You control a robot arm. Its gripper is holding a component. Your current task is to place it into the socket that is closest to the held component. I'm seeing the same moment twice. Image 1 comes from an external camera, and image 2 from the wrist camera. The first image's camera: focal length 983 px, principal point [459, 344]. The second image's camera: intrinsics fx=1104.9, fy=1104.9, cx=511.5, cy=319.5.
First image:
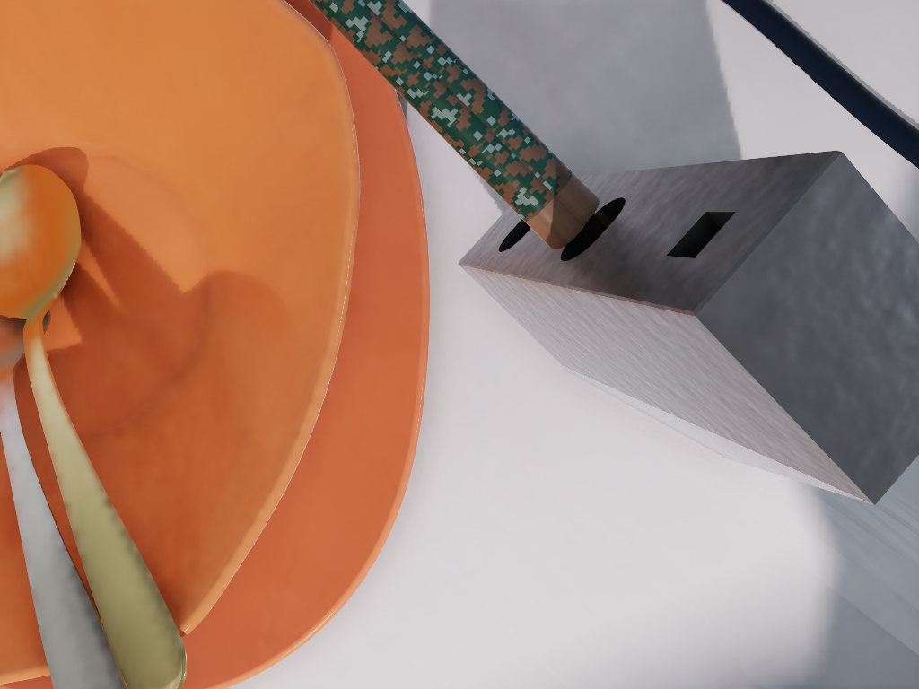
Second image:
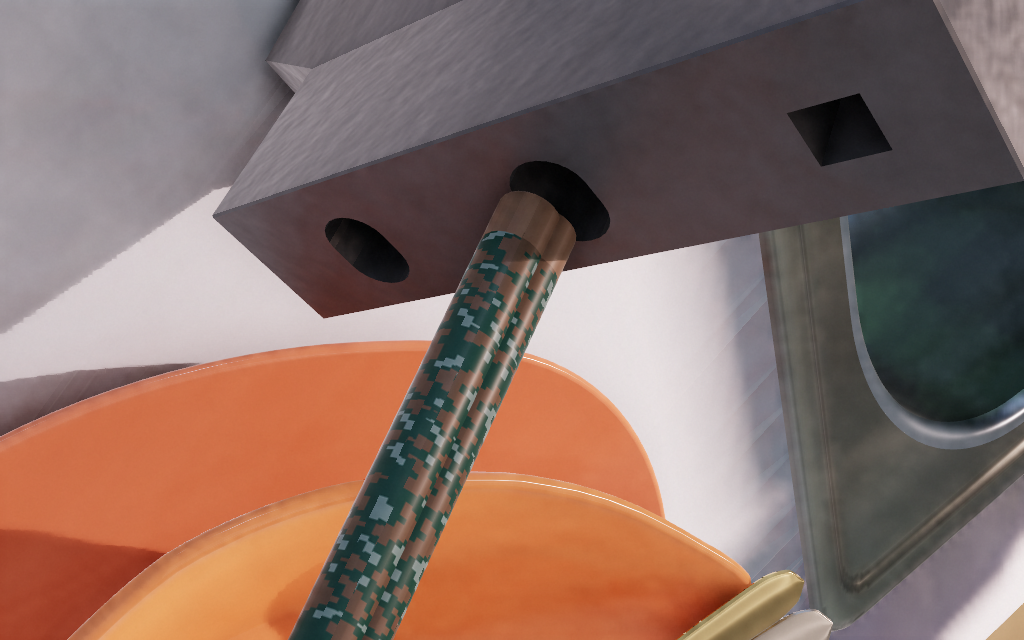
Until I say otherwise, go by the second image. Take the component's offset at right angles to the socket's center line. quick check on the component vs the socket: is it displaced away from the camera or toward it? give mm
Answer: away from the camera, 3.5 mm
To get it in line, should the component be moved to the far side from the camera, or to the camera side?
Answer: To the camera side, 3.5 mm.
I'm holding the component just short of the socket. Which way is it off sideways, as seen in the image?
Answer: Left.
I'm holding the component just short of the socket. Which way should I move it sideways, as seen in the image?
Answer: Right.
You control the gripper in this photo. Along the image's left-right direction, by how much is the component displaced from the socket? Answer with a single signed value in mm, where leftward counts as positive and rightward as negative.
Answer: +1.7 mm
